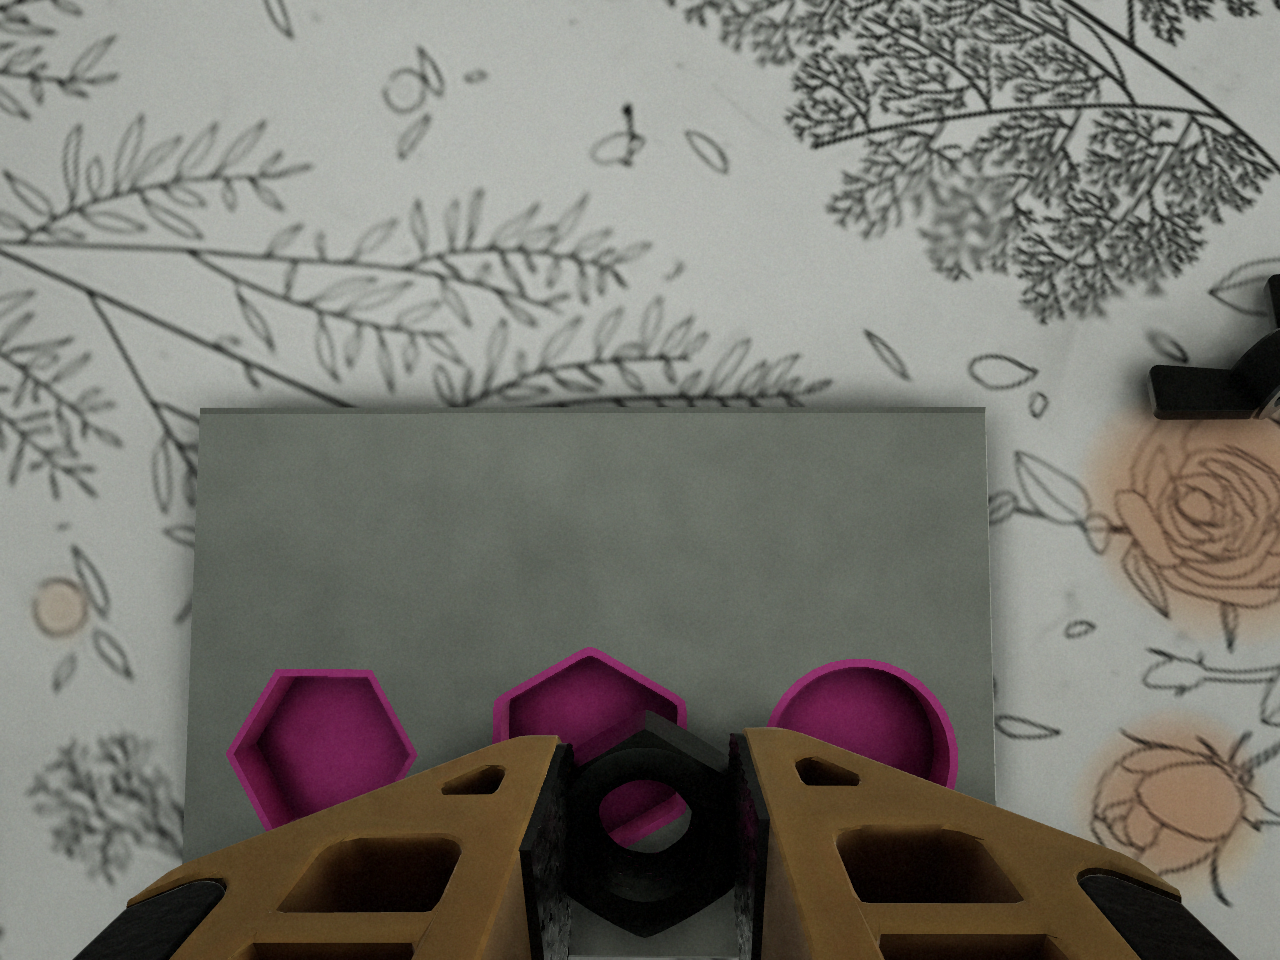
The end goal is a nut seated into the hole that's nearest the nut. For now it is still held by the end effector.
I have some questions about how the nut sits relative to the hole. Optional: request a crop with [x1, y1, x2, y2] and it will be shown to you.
[370, 480, 850, 960]
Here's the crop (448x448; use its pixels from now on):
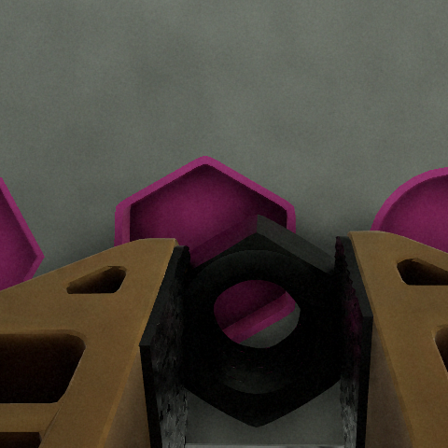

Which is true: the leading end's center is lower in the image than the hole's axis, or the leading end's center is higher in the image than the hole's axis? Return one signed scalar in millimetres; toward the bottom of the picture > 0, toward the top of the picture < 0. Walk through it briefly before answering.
Leading end at (257, 300), hole at (204, 257)
Gap along the axis ≈ 10.2 mm
Pushed straight in, it lands at (258, 278)
Its miss has a component of 20.4 px toward the bottom of the picture
Scale that way ≈ 8.13 px/mm
Offset = 20.4 / 8.13 = 2.5 mm
So: 2.5

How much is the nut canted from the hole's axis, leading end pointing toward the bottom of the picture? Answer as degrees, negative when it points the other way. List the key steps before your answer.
Leading end at (257, 300)
10 mm back along its center line: (256, 331)
If it were straight, that would be at (256, 326)
The difference has a component of 4.7 px toward the bottom of the picture
At about 10.06 px/mm, that's 4.7 / 10.06 = 0.5 mm
Its back end leans asin(0.5 / 10) = 3° that way, so its leading end points toward the top of the picture
So: -3

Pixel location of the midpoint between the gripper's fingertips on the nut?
(257, 268)
